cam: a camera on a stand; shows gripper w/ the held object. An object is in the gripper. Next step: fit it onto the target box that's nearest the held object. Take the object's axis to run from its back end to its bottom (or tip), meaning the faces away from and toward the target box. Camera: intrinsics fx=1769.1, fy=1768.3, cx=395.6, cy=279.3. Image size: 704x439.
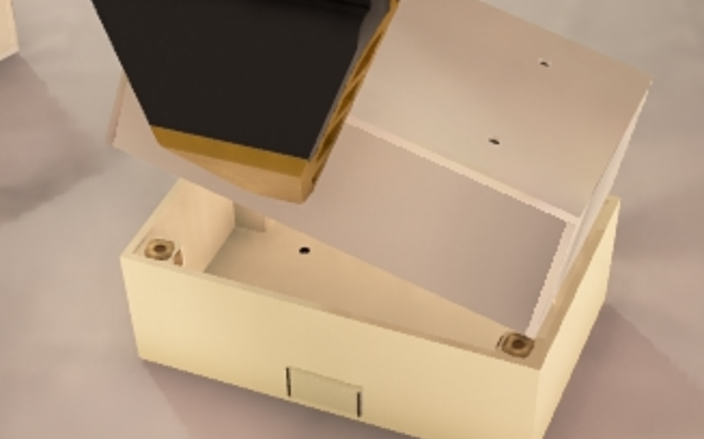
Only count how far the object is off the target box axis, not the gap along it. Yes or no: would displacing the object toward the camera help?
No
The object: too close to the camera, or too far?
Too close
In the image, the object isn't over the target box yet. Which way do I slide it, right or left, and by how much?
Right, 1.2 mm
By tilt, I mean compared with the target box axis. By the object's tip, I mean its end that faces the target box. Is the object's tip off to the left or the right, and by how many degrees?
The left, 15°
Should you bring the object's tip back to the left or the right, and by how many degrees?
The right, 15°
